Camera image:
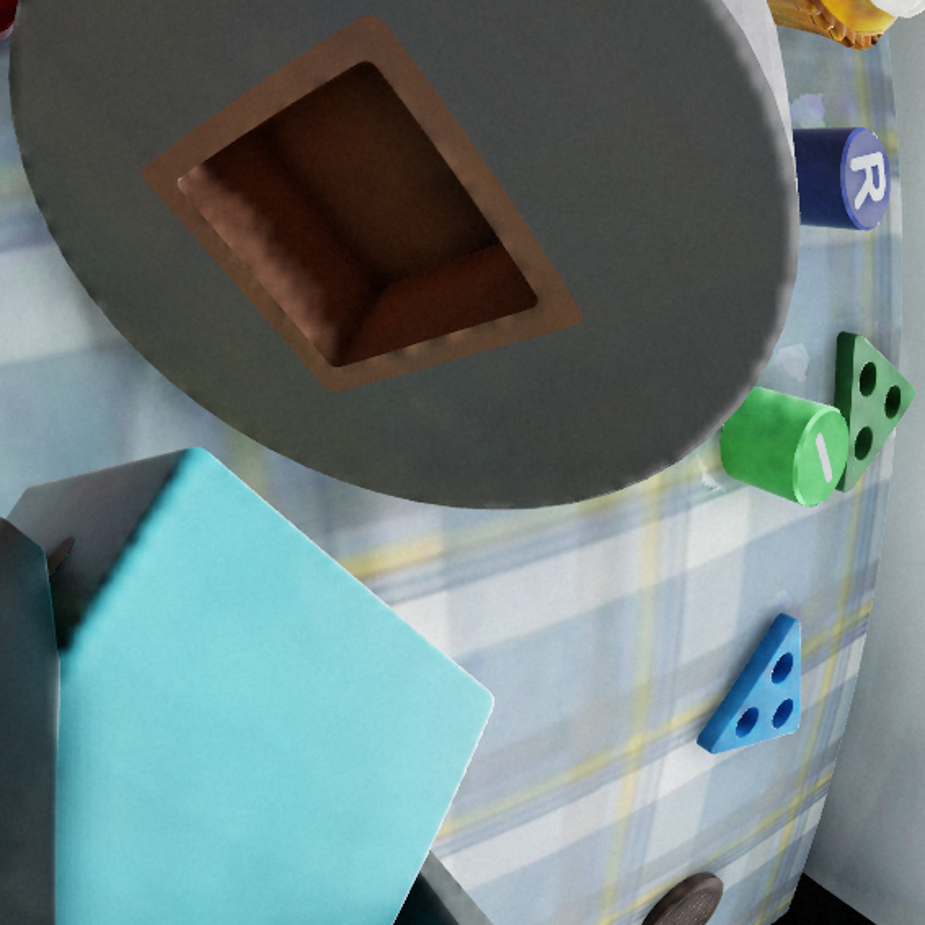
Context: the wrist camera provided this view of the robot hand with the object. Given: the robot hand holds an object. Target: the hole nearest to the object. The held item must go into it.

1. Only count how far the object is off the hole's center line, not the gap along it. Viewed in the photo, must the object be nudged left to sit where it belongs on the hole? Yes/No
Yes
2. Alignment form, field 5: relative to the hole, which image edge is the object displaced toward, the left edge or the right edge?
Right edge
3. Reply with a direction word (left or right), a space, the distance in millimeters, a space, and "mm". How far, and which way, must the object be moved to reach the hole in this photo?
left 8.3 mm
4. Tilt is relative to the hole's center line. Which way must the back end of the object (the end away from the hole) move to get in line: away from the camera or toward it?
Toward it
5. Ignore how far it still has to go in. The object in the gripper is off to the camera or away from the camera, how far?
To the camera, 5.1 mm.
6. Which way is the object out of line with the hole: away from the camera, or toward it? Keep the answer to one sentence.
It is out of line toward the camera.
